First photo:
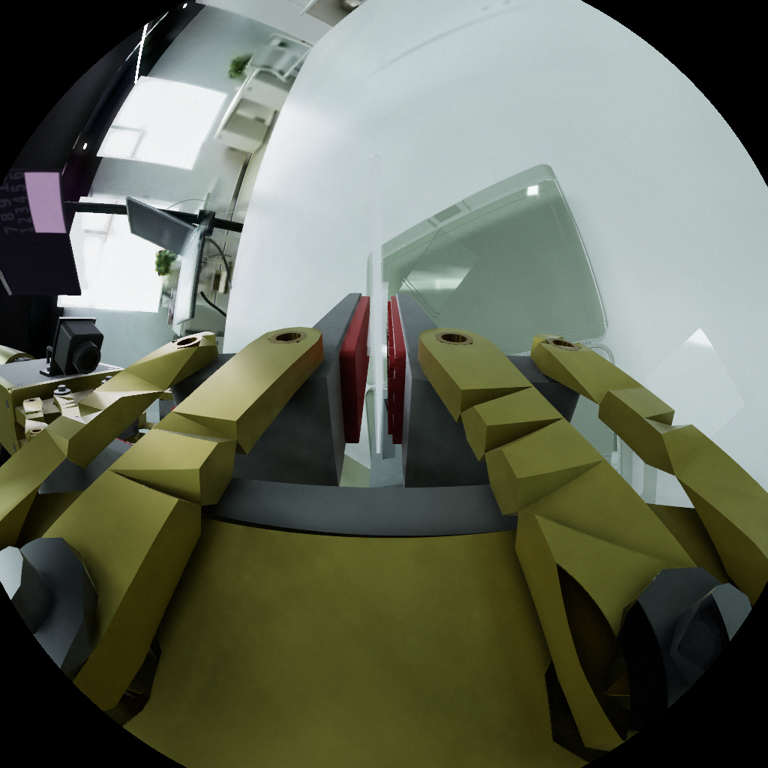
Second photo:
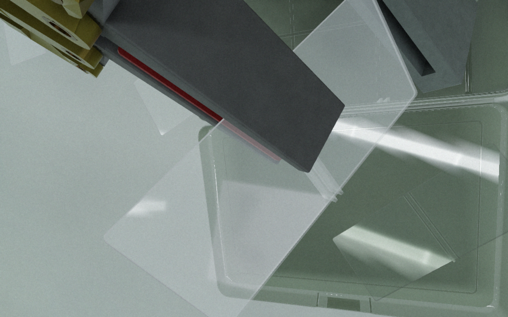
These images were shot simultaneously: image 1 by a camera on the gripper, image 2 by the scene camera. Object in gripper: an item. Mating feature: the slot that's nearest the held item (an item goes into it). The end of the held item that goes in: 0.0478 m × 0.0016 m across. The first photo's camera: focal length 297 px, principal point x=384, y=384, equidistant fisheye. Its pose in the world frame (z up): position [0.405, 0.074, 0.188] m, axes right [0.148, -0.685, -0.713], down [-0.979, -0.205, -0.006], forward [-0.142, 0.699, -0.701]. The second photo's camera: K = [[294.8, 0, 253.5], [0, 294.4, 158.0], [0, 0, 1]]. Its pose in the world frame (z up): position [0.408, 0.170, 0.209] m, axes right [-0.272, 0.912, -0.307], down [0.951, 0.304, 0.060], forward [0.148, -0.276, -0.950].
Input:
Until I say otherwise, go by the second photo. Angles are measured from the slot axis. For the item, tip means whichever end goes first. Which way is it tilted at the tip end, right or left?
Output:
right

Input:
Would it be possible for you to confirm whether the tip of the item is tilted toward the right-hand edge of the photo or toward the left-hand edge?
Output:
It is tilted toward the right-hand edge.

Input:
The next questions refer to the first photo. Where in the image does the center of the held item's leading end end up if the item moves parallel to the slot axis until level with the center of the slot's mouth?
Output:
x=384, y=428

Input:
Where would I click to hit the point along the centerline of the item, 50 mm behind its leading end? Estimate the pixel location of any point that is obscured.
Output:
x=378, y=324

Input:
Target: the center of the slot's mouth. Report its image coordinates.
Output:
x=389, y=424

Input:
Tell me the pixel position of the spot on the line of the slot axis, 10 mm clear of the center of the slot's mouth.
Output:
x=384, y=408

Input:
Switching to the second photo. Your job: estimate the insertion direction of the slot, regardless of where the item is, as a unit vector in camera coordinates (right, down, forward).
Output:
[0.39, -0.87, 0.32]

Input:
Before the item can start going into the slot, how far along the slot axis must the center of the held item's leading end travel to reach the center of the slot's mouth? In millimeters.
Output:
9 mm

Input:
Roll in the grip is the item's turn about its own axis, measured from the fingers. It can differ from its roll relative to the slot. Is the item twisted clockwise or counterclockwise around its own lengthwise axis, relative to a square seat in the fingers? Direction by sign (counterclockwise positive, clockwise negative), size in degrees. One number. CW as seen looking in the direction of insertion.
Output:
-1

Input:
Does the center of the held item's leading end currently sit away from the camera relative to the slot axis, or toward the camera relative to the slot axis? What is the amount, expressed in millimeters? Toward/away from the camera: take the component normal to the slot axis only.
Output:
Toward, 4 mm

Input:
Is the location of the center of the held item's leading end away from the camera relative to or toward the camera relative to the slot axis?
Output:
Toward

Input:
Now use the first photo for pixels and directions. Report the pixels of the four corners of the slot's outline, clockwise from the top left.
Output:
x=384, y=399, x=393, y=397, x=395, y=457, x=382, y=459

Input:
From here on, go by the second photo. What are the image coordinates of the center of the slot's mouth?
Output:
x=396, y=32

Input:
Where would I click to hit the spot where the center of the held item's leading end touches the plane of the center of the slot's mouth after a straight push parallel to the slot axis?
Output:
x=398, y=24

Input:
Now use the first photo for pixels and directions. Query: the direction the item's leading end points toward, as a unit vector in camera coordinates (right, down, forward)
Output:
[0.00, 0.73, 0.68]

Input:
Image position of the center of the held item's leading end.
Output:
x=380, y=413

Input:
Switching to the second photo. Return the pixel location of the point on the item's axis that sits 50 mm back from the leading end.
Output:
x=309, y=136

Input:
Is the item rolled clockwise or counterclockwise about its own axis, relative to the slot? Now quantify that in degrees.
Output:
Clockwise, 3 deg

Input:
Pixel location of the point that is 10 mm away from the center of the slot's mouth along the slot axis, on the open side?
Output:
x=390, y=51

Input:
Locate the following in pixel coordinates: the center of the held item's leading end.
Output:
x=393, y=42

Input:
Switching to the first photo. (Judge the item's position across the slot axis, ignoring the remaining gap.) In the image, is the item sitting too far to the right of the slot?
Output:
No
